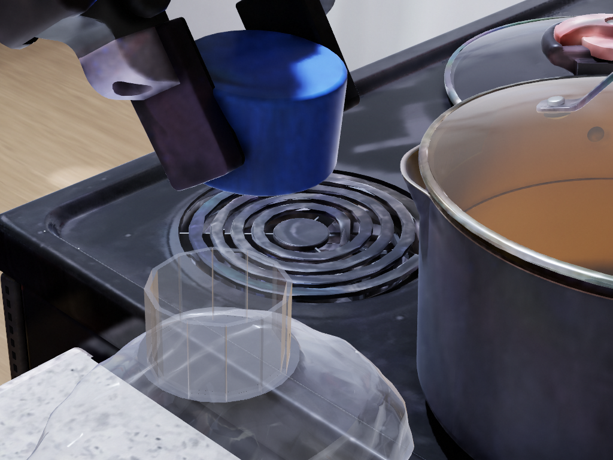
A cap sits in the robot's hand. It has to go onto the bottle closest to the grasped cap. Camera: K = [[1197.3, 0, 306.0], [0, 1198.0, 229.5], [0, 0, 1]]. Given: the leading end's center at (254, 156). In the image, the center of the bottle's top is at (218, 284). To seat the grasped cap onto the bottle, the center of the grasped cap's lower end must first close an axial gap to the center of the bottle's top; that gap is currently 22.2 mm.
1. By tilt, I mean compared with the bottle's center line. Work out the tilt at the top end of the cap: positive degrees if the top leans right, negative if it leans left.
+3°
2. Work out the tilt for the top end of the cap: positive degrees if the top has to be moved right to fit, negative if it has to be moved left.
-3°
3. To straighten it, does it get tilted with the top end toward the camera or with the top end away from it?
Top away
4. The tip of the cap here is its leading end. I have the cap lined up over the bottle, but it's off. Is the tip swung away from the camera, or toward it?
Away from the camera.
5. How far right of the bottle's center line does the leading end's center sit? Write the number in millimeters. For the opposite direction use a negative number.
8.9
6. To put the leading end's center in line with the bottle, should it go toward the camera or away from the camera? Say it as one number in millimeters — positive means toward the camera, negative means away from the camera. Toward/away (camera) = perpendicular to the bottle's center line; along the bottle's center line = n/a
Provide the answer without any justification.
26.2
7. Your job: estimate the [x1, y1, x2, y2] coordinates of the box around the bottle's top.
[145, 247, 291, 326]
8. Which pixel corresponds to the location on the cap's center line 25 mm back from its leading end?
(261, 67)
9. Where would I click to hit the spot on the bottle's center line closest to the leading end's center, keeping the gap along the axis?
(218, 205)
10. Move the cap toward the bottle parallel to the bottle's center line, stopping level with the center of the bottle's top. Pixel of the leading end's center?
(253, 231)
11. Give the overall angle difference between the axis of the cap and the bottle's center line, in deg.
4 degrees
